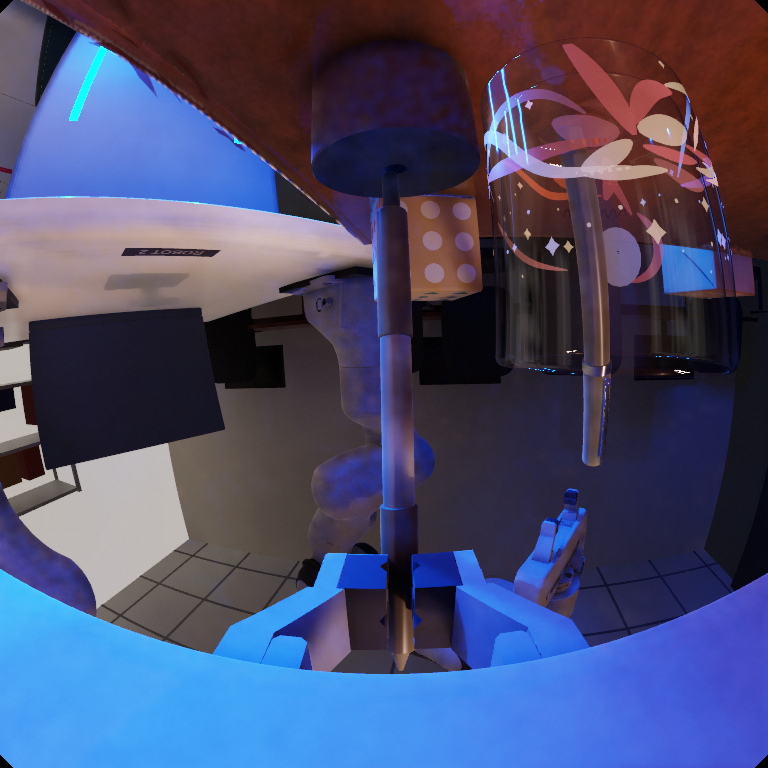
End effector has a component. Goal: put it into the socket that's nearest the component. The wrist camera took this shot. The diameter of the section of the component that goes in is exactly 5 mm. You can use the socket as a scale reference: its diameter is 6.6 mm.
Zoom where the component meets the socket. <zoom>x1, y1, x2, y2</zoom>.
<zoom>330, 160, 450, 280</zoom>
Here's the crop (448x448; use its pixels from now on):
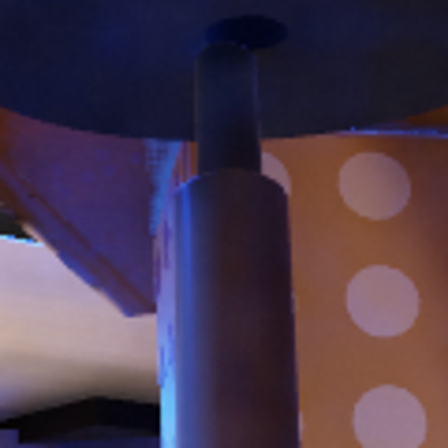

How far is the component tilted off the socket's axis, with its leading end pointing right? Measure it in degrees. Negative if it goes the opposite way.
1

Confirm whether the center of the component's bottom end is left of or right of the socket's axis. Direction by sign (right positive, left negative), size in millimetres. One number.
-1.8

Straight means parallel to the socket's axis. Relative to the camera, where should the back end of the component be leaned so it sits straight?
Away from the camera

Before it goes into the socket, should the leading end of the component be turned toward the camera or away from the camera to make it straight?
toward
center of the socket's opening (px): (246, 34)
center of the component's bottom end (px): (225, 57)
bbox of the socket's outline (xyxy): [203, 15, 288, 51]
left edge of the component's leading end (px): (195, 59)
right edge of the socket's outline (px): (288, 32)
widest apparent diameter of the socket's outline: 85 px
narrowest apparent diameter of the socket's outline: 35 px
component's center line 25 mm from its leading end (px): (234, 318)
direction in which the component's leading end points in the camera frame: [-0.02, -0.99, 0.12]
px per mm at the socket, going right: 12.7

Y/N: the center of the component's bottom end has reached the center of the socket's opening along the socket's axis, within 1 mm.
yes
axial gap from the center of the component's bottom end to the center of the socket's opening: 0.9 mm
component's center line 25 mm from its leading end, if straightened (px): (241, 347)
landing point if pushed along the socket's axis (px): (224, 48)
